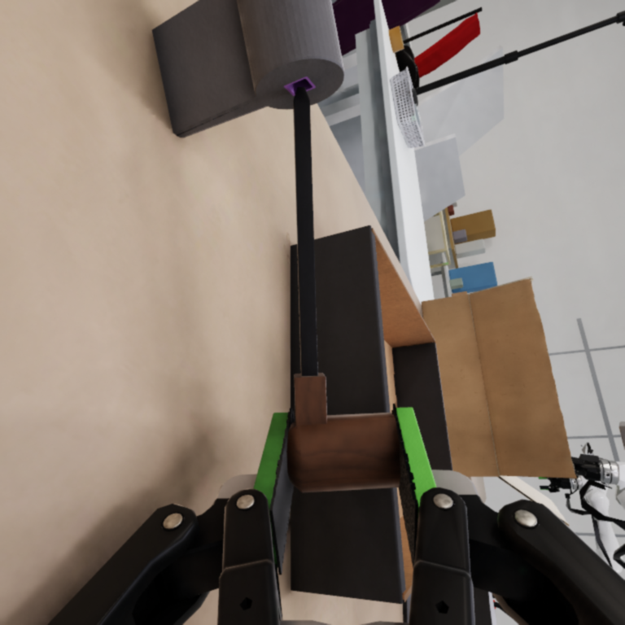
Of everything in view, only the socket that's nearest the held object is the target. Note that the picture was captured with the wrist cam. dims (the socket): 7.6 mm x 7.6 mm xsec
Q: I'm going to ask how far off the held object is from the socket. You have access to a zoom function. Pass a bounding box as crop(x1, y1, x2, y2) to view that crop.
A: crop(230, 60, 350, 180)
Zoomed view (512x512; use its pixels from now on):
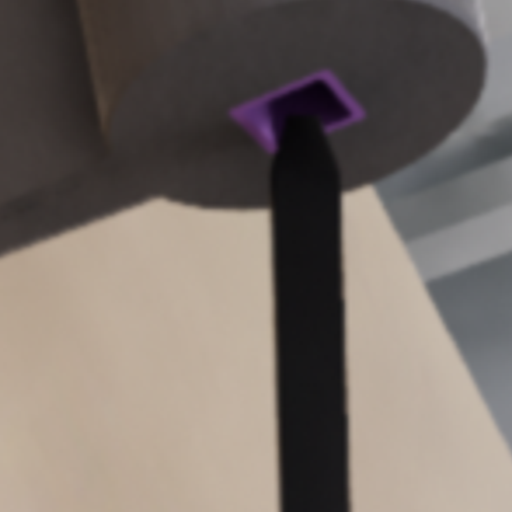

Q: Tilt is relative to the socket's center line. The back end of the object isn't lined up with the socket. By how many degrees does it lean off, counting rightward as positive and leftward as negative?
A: -9°

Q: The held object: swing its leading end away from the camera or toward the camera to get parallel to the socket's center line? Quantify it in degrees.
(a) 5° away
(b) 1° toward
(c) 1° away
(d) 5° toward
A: d

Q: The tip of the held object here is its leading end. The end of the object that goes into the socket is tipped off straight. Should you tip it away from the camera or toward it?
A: toward

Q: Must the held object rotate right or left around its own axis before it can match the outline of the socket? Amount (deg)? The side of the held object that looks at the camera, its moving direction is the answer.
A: Left, 25°

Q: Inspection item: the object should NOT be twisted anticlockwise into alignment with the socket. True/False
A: False

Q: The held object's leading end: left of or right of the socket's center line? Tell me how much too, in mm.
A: 0 mm

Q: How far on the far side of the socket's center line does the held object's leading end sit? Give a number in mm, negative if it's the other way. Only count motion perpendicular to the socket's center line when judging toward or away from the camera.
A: 0
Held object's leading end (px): (302, 122)
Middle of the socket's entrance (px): (298, 113)
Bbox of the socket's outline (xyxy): [241, 77, 354, 147]
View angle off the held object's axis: 59°
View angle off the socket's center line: 63°
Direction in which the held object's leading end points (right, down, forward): [-0.03, -1.00, 0.03]
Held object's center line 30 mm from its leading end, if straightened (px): (367, 466)
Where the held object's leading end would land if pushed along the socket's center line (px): (301, 115)
